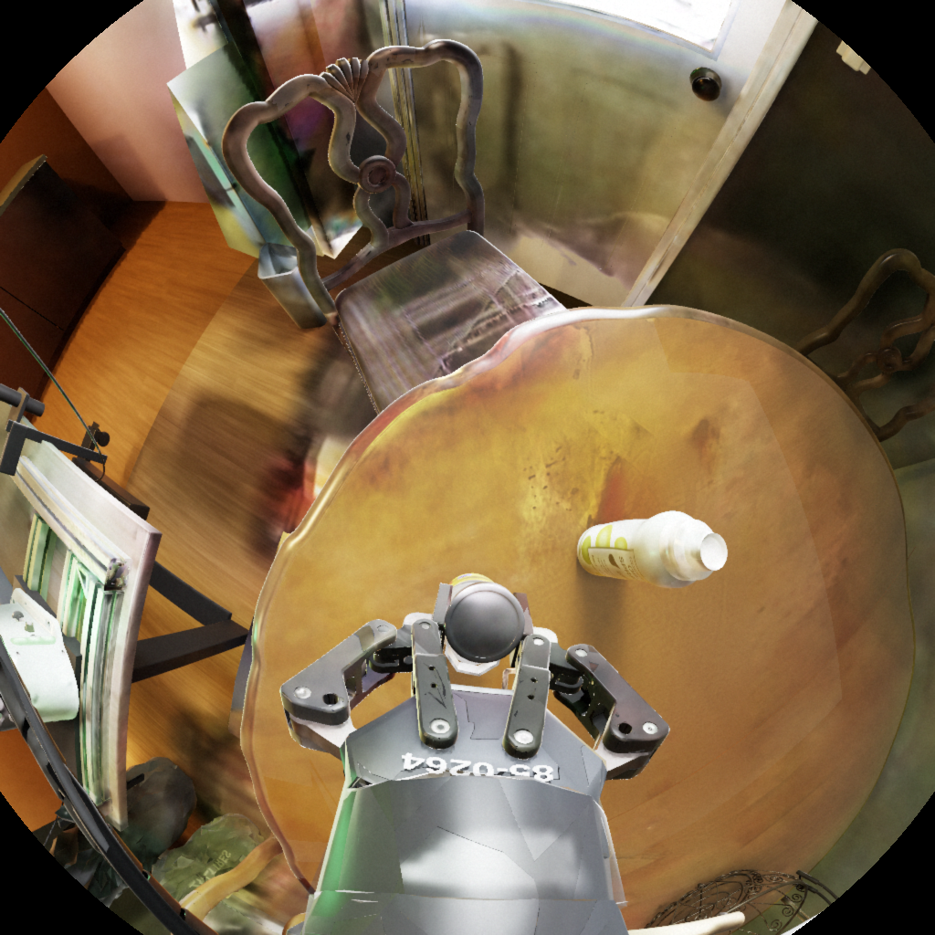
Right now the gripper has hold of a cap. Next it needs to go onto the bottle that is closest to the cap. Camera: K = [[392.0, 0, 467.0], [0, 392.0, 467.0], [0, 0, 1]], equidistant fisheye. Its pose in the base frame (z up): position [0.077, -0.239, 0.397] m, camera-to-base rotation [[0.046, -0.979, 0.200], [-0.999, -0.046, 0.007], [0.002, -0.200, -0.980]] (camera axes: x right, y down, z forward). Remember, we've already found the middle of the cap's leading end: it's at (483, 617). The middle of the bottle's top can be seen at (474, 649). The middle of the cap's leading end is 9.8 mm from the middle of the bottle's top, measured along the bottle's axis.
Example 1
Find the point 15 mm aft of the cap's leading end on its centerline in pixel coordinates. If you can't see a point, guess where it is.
(484, 623)
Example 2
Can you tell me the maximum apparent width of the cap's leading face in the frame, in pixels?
74 px
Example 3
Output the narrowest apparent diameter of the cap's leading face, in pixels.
70 px
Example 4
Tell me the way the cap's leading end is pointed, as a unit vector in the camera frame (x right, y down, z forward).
[0.01, 0.20, 0.98]
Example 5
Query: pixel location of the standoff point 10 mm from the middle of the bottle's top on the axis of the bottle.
(474, 654)
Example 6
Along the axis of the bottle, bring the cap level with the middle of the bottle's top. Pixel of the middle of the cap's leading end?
(482, 614)
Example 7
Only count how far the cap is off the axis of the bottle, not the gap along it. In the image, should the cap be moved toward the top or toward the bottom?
Bottom
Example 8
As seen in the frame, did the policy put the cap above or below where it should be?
Above
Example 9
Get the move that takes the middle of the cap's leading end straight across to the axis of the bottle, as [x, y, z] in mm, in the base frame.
[-18.6, 3.3, 0.0]
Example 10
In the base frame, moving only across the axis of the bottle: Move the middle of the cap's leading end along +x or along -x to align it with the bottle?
-x
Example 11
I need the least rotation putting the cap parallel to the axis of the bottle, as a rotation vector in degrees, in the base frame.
[0, 0, 0]
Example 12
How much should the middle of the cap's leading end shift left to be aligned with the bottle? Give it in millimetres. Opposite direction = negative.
4.1
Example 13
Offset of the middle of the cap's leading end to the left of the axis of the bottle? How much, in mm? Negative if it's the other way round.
-4.1
